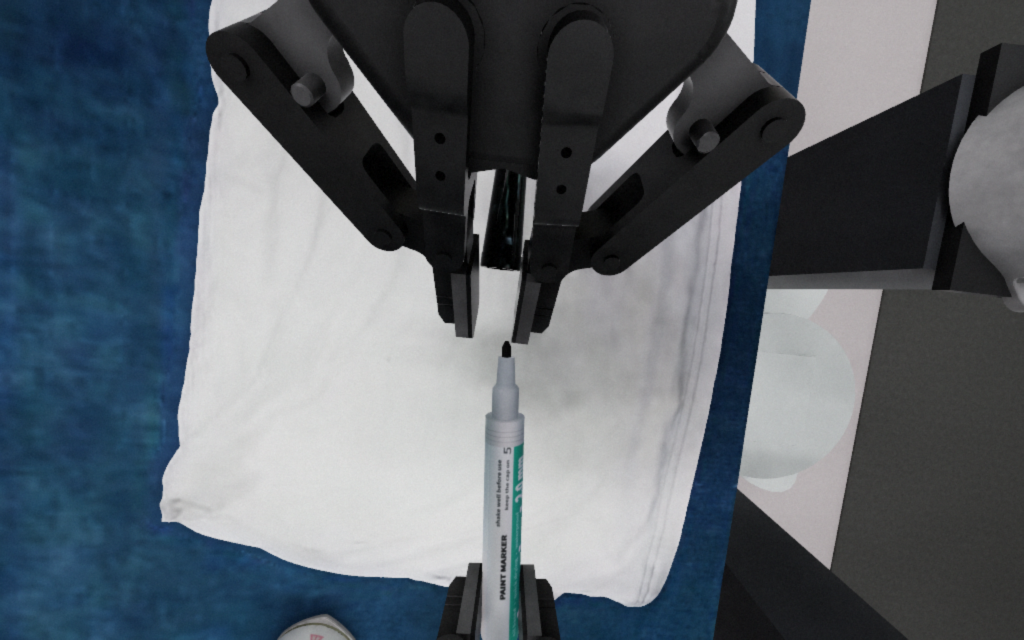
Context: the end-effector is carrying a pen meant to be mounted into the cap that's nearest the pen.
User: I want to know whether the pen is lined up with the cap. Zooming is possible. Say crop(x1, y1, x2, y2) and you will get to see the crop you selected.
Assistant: crop(460, 250, 630, 420)
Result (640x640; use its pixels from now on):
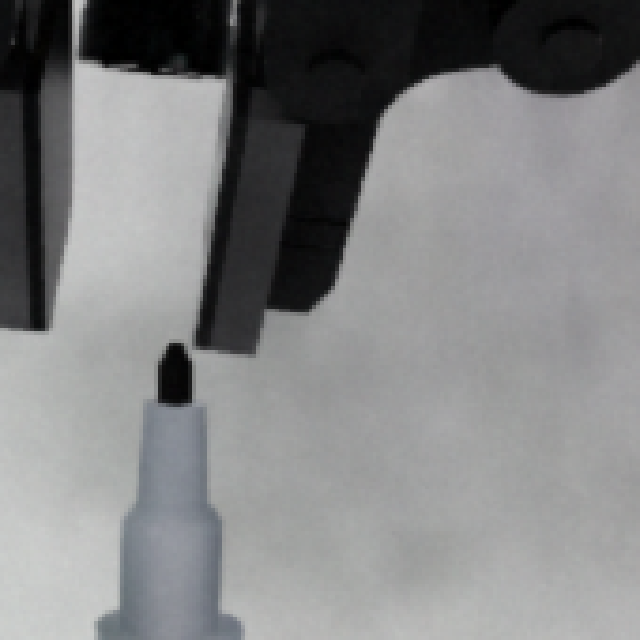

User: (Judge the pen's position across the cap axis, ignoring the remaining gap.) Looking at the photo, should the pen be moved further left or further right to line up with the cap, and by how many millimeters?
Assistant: Further left, 6.0 mm

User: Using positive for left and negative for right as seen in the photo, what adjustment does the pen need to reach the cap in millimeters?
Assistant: +6.0 mm

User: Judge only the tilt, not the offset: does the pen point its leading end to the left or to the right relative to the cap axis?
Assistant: left

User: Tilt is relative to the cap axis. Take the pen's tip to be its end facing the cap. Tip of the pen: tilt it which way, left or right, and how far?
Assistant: 5° to the right
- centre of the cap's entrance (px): (151, 71)
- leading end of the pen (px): (176, 342)
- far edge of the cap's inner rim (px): (152, 74)
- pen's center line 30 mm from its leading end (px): (170, 611)
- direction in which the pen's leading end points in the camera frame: [0.02, -1.00, -0.06]
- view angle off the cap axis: 87°
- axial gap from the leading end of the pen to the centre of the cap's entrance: 29.0 mm
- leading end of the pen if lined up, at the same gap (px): (121, 336)
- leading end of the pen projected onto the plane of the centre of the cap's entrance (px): (206, 77)
